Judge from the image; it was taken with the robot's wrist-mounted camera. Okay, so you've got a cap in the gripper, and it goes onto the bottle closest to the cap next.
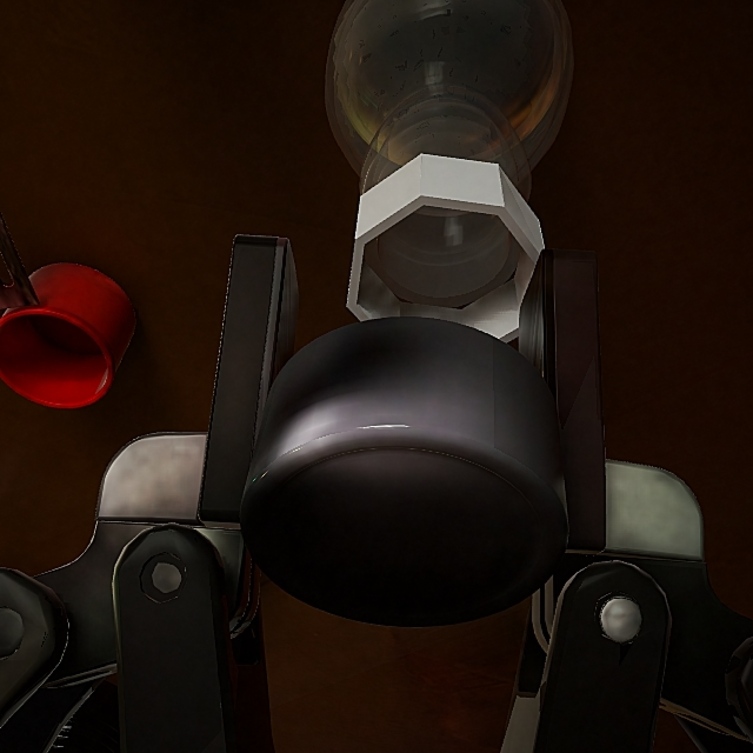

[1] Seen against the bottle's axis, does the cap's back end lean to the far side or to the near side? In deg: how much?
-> far side, 6°
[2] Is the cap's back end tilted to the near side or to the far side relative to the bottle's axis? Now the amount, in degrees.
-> far side, 6°
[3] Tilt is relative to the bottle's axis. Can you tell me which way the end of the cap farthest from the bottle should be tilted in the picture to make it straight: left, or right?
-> Right
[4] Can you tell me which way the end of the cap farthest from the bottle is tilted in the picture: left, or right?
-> Left
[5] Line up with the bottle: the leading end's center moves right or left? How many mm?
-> right, 5 mm
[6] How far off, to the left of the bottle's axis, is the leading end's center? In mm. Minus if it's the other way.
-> +5
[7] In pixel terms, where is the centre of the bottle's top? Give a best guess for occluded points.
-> (444, 286)
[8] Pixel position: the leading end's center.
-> (409, 424)
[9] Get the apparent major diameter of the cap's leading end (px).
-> 291 px
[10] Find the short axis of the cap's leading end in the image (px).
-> 200 px
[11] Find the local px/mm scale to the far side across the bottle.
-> 5.7
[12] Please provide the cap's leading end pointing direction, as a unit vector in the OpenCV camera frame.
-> [0.08, -0.70, 0.71]
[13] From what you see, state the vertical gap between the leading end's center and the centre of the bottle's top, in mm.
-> 31 mm
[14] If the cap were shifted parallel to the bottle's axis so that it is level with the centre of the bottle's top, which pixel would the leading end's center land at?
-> (412, 285)
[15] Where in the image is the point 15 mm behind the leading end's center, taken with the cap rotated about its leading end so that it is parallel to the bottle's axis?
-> (407, 517)
